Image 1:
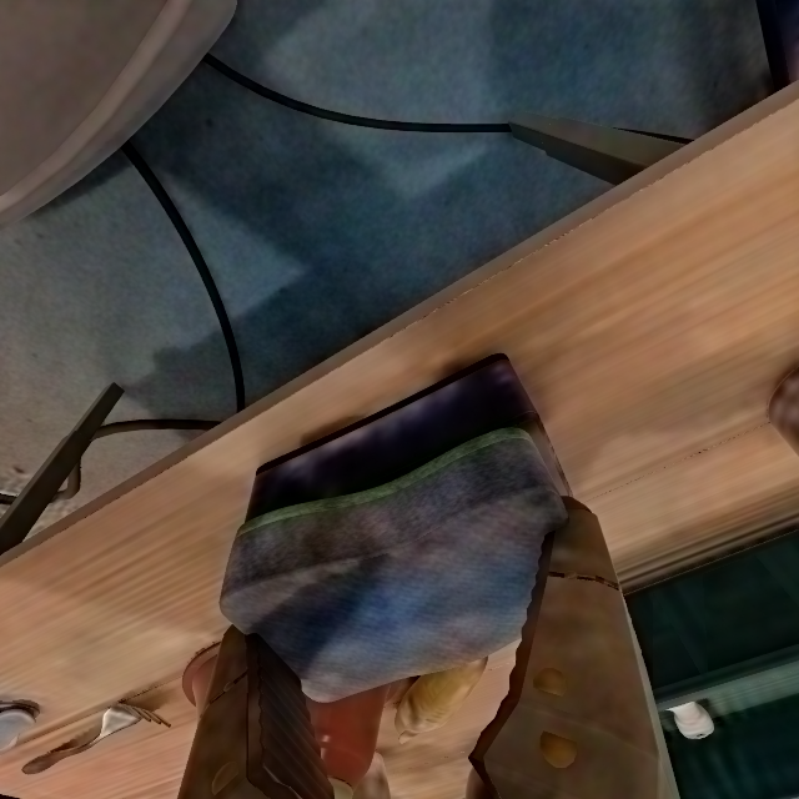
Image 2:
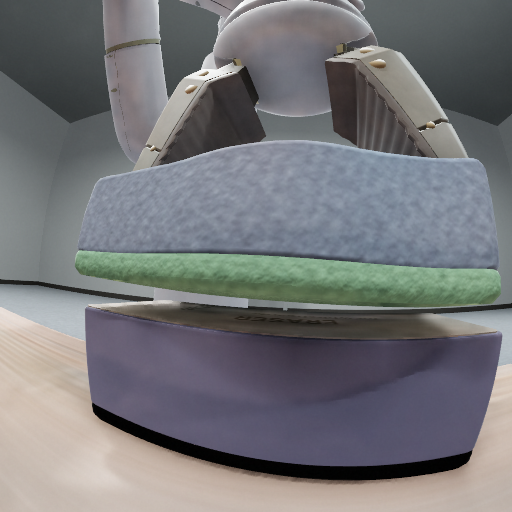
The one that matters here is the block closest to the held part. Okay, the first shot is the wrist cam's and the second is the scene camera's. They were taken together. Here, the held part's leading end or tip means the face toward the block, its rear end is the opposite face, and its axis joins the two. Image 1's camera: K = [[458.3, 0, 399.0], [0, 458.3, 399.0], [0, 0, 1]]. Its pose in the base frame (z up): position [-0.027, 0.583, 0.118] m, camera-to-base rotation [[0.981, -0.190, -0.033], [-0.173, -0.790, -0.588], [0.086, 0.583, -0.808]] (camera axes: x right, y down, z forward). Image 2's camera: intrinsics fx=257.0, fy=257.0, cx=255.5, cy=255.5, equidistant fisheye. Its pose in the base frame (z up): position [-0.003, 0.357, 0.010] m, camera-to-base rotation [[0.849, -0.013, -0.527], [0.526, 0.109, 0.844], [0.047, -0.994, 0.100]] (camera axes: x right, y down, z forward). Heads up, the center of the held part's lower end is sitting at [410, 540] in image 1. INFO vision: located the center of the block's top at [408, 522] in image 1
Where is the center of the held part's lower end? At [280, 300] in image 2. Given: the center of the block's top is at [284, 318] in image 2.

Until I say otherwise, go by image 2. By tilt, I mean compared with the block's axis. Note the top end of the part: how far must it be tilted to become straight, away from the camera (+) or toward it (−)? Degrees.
-5°
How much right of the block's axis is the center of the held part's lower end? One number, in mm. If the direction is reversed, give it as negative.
-1.5
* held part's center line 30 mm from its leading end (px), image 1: [417, 608]
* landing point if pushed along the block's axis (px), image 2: [279, 319]
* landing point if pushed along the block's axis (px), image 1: [408, 527]
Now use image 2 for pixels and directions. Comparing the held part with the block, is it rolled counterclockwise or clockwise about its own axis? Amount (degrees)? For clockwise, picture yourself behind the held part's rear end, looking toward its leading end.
clockwise, 6°
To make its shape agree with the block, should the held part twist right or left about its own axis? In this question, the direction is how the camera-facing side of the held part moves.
right
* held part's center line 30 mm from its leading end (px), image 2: [286, 211]
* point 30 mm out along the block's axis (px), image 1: [417, 591]
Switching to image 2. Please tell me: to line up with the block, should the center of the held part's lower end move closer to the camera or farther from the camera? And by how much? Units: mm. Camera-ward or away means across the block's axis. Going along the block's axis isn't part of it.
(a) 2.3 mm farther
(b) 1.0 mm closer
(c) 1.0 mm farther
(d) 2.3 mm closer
a
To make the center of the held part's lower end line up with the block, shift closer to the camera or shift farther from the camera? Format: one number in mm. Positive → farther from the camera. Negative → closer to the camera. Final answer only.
2.3
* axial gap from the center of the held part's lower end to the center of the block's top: 6.2 mm
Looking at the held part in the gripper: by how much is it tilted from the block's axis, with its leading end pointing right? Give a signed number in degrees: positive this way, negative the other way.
-2
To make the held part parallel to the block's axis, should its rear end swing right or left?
left
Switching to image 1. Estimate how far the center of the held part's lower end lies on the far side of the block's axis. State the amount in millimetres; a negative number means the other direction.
2.8
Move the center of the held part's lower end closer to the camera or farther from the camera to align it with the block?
closer
